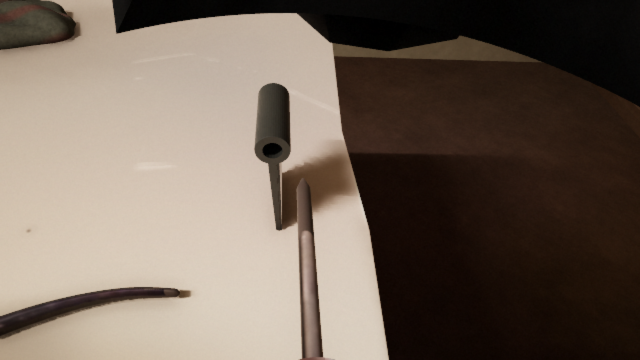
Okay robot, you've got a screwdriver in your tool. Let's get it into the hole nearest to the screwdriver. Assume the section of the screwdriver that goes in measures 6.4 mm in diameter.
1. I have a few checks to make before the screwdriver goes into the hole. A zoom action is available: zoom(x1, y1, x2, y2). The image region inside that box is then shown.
zoom(240, 100, 390, 250)
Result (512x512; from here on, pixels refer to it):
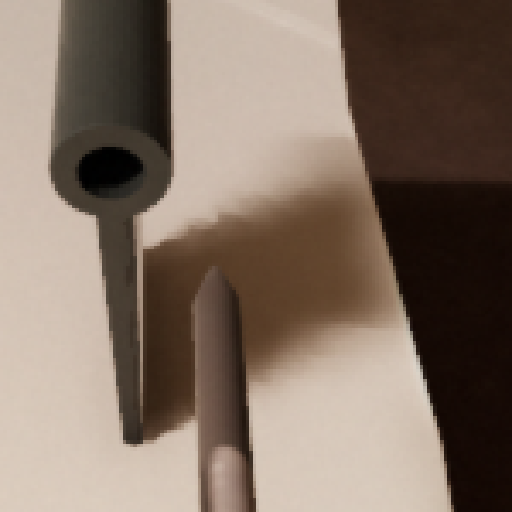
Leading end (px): [215, 270]
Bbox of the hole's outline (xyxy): [76, 146, 145, 199]
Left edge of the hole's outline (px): [76, 173]
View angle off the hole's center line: 40.3 deg
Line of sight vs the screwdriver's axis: 35.8 deg
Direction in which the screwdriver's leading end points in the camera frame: [-0.06, -0.59, 0.81]
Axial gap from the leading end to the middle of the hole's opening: 19.7 mm
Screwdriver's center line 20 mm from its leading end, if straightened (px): [220, 378]
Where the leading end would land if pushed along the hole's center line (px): [210, 178]
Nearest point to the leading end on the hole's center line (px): [109, 265]

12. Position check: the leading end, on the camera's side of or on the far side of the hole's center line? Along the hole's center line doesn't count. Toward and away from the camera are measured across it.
Far side

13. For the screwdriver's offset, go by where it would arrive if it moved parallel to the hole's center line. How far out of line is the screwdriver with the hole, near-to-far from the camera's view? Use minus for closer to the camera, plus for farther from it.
+1.2 mm

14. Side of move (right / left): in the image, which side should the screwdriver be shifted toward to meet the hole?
Left

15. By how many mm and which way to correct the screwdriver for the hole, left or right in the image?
14.6 mm left

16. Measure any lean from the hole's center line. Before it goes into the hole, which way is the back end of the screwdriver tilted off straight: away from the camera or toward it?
The back end is tilted 8.3° toward the camera.
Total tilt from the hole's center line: 8.3 deg
